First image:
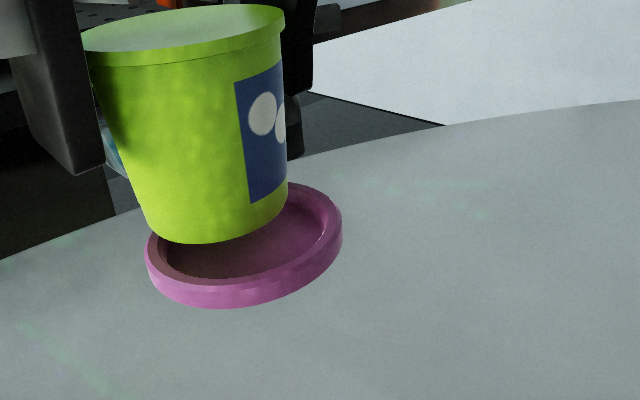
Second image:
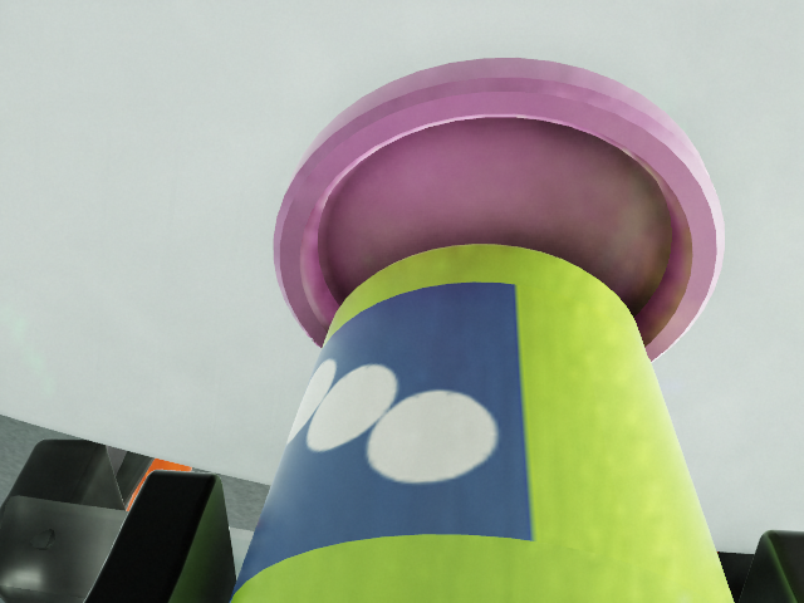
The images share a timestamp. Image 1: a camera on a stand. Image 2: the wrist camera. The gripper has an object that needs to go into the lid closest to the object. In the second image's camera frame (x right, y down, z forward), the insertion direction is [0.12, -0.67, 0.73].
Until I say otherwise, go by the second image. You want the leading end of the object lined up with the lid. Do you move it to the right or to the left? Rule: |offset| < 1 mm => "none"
none
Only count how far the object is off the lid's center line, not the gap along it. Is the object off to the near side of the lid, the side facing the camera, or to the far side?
far
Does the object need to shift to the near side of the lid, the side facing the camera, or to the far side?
near
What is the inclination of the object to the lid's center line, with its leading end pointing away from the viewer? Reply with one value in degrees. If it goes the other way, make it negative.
0
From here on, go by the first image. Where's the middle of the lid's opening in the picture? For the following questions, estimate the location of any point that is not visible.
[243, 225]
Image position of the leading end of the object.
[219, 206]
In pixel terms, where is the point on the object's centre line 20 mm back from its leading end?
[205, 134]
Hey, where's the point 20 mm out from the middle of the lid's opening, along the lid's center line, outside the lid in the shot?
[230, 151]
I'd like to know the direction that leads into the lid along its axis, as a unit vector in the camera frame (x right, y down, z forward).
[0.09, 0.88, 0.47]
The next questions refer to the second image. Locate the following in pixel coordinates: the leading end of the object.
[479, 354]
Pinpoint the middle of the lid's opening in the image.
[488, 280]
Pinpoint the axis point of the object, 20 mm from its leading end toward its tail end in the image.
[470, 495]
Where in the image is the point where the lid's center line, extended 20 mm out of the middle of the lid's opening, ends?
[481, 418]
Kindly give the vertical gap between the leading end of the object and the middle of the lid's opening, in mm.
2
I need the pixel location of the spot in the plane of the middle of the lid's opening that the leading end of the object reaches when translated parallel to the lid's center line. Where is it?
[480, 344]
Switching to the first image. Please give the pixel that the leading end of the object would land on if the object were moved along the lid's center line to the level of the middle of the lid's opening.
[220, 212]
